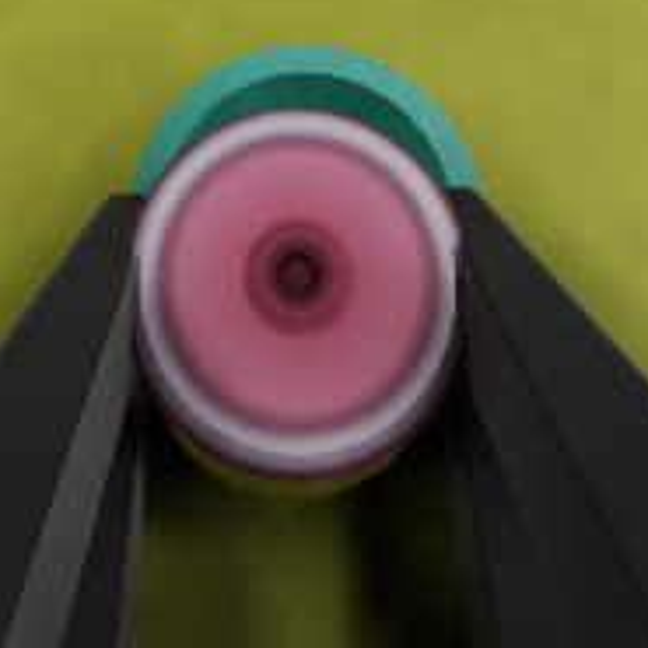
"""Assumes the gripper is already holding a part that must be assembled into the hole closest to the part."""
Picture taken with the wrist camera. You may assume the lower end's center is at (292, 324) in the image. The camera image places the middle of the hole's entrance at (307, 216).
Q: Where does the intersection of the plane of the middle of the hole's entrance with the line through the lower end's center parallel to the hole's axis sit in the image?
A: (291, 329)
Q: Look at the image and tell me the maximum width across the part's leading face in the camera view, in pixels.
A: 327 px
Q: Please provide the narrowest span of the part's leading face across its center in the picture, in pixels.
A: 301 px
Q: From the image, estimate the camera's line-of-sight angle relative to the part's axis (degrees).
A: 9.3 degrees
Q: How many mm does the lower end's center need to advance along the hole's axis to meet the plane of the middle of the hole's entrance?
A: Can't tell exactly from nearly end-on: probably 0 to 8 mm. A look from the side would settle it.
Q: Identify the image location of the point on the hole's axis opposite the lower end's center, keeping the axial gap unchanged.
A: (308, 210)
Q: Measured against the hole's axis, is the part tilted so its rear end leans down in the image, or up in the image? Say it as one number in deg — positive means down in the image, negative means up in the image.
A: -1.2
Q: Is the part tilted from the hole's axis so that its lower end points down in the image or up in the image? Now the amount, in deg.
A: Down, 1.2 degrees
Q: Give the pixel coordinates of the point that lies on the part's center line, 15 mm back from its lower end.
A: (296, 289)
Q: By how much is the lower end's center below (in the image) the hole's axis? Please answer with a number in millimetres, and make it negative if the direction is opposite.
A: 9
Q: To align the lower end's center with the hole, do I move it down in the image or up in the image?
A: Up
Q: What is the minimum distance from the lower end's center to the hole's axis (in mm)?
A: 9 mm
